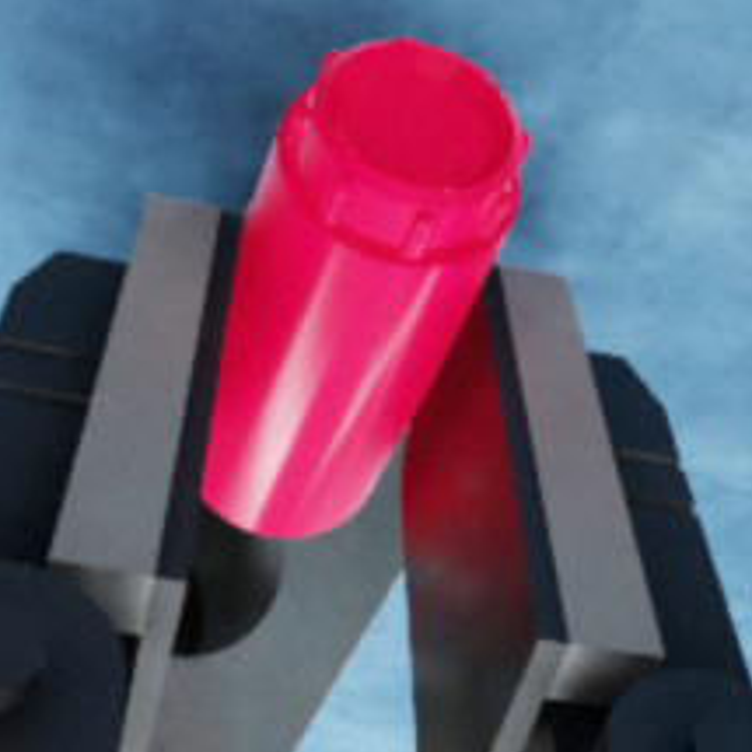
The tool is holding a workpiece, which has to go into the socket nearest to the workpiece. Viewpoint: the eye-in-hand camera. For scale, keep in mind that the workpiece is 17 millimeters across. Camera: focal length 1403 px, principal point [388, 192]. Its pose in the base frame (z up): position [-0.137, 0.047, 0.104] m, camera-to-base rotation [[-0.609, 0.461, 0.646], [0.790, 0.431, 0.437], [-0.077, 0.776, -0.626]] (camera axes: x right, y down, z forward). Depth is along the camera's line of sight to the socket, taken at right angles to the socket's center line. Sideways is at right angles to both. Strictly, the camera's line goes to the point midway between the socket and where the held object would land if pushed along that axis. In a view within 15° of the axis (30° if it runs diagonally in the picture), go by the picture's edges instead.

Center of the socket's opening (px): [179, 540]
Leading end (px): [280, 447]
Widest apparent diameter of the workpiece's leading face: 201 px
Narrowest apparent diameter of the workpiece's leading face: 178 px
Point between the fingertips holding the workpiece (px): [326, 396]
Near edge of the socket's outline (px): [97, 613]
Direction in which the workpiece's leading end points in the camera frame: [-0.26, 0.60, 0.76]
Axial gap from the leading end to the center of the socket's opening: 19.3 mm
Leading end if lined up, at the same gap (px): [268, 461]
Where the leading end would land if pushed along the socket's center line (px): [190, 527]
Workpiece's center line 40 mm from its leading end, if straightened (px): [550, 204]

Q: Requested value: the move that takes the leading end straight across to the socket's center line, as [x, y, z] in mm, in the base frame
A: [0.1, -0.8, 1.6]

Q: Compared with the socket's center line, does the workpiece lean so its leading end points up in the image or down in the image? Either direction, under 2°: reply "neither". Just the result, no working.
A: Down

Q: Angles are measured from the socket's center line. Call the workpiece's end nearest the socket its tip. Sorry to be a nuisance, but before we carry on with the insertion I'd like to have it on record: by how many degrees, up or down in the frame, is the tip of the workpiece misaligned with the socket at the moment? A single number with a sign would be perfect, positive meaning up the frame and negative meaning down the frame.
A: -12°

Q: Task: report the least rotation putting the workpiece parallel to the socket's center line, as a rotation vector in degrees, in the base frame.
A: [0, 1, -15]

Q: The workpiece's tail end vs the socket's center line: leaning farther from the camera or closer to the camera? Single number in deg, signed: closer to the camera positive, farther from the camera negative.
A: 8

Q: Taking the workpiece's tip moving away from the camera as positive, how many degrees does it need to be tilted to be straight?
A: -8°

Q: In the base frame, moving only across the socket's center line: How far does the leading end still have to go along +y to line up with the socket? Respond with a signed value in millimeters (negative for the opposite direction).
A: -0.8

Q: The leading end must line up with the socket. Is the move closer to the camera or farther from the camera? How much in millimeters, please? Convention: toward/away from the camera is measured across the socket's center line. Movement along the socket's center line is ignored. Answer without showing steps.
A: Closer, 1.8 mm

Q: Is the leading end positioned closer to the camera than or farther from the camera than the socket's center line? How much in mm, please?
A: Farther, 1.8 mm
